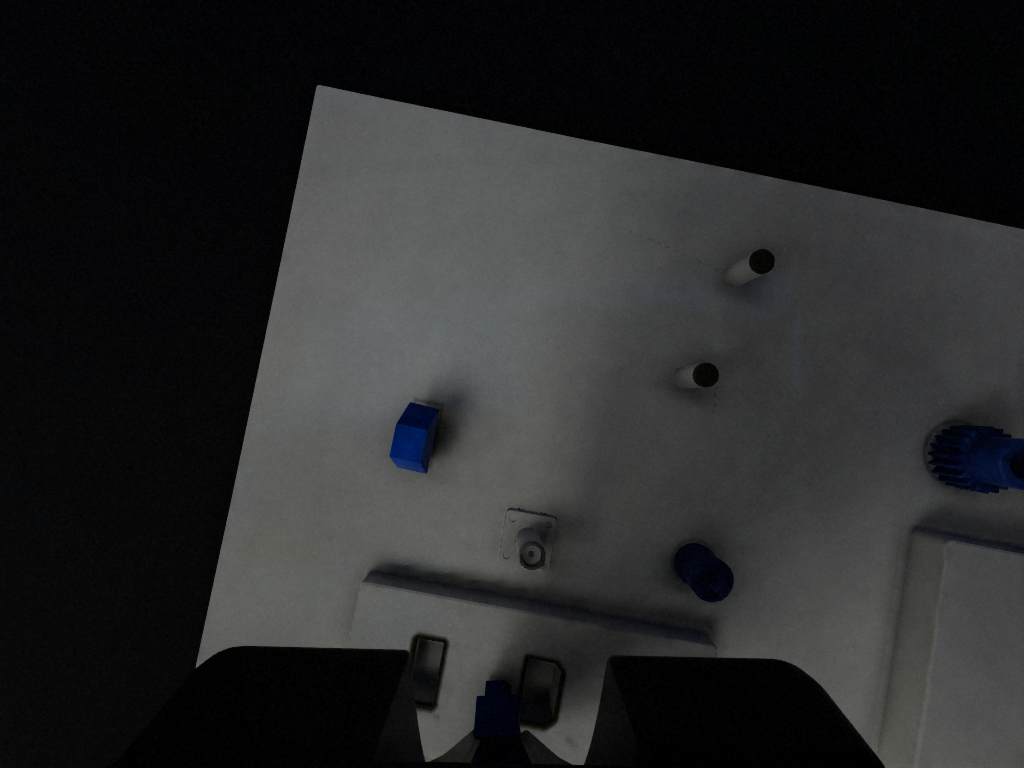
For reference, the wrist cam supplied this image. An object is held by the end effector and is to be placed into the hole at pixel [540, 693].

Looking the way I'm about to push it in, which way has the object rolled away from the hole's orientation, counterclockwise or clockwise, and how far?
Counterclockwise, 14°.

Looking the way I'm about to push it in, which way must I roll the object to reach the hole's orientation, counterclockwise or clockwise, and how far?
Clockwise, 14°.

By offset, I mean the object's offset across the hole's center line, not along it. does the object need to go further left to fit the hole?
no

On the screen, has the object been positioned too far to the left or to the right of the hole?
It has been positioned too far to the left.

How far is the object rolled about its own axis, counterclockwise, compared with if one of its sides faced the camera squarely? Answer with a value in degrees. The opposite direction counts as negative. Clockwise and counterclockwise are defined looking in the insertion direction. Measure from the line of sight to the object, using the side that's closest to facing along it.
4

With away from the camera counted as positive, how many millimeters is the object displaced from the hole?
2 mm

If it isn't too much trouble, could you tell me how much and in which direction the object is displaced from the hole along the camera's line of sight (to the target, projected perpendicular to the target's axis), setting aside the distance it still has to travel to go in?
2 mm away from the camera

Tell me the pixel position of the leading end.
(499, 706)

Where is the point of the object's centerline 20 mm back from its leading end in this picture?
(499, 759)

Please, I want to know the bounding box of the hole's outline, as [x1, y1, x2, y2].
[518, 659, 561, 725]

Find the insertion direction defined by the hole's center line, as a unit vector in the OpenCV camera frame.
[-0.02, 0.03, 1.00]

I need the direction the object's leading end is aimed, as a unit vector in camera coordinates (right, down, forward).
[-0.02, 0.02, 1.00]

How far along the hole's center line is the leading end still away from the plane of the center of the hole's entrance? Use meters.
0.002 m

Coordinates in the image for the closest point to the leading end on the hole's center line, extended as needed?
(540, 696)

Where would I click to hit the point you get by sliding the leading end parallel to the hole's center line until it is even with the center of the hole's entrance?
(499, 702)
